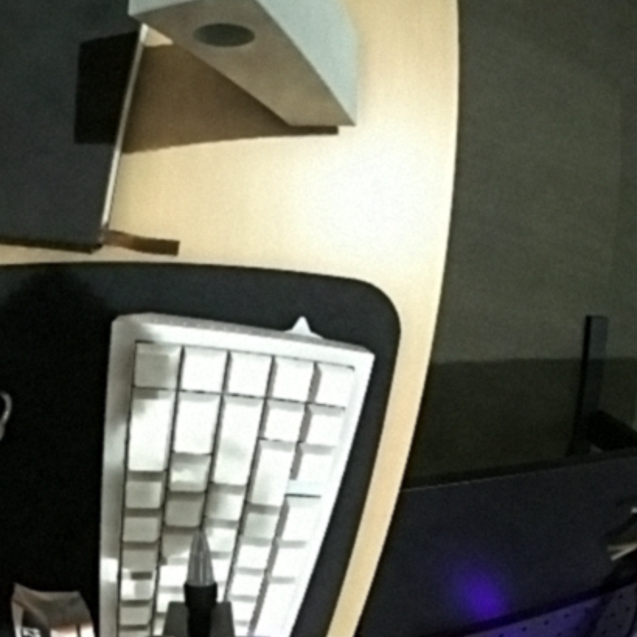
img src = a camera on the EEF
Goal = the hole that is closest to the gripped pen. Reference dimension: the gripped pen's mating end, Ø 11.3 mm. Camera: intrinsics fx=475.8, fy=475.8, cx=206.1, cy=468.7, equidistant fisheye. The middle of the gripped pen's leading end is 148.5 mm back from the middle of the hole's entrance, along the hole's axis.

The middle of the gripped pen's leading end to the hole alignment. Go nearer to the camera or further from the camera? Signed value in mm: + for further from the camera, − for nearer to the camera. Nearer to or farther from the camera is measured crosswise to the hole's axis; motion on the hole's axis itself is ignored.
0.2

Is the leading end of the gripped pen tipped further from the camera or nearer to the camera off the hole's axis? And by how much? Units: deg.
further, 24 deg

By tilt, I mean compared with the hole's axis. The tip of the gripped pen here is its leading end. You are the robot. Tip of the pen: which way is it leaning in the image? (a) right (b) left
b

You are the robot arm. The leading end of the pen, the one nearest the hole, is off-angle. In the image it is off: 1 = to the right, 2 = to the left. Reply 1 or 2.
2

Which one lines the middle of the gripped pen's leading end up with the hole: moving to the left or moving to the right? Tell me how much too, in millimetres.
right, 2.5 mm

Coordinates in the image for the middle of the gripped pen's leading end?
(199, 532)

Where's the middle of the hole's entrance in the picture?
(223, 35)

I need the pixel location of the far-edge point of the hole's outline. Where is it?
(223, 46)

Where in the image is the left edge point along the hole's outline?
(192, 35)

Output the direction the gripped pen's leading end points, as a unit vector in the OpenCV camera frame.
[-0.01, -1.00, -0.05]

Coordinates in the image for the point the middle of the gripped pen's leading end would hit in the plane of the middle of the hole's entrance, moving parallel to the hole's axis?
(214, 35)

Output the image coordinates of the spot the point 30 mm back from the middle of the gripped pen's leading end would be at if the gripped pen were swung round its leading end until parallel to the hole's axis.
(198, 600)

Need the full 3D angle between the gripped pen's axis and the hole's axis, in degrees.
24 deg
